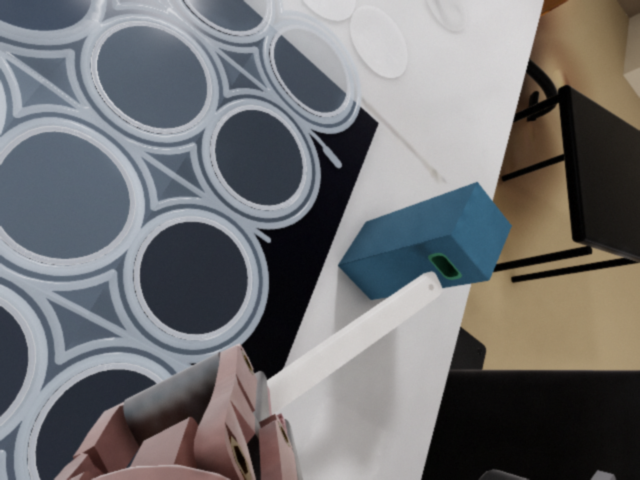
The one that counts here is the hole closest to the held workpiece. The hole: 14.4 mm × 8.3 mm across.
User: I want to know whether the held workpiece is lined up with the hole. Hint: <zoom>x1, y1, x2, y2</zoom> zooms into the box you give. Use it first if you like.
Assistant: <zoom>340, 230, 510, 400</zoom>
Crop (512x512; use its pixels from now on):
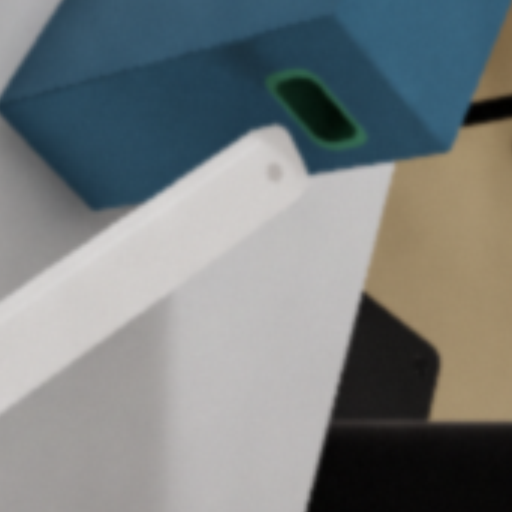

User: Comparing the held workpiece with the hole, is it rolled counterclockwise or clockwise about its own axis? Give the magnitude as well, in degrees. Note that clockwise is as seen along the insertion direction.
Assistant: 1° counterclockwise

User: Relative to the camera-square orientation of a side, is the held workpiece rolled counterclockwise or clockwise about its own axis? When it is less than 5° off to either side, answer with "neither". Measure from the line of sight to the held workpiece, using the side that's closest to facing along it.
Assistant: Clockwise

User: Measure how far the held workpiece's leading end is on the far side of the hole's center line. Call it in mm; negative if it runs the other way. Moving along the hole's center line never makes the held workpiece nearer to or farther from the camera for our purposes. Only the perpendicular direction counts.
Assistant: -0.1

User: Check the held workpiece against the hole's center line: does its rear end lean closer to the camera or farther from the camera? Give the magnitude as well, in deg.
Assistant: 8° closer

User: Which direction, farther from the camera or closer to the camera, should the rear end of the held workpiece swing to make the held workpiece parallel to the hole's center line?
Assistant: Farther
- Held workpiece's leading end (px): [291, 153]
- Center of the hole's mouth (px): [315, 110]
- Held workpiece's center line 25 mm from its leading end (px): [180, 231]
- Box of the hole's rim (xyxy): [275, 77, 356, 142]
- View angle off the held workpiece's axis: 51°
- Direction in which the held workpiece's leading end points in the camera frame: [0.76, -0.41, 0.50]
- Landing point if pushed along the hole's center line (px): [313, 108]
